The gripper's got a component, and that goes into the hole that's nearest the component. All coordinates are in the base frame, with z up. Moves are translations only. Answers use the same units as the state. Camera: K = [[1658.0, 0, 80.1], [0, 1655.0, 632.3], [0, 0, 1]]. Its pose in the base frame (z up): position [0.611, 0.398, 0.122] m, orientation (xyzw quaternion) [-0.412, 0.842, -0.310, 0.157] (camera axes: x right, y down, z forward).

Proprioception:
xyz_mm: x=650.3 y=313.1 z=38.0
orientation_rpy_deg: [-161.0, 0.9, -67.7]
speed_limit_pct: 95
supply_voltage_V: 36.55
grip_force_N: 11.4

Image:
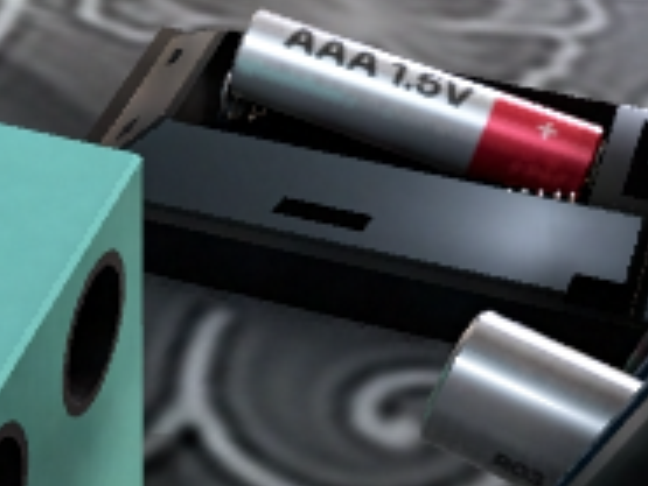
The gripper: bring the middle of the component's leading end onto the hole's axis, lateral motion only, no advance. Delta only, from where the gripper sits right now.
x=0.6 y=-1.1 z=-5.8
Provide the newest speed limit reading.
95%
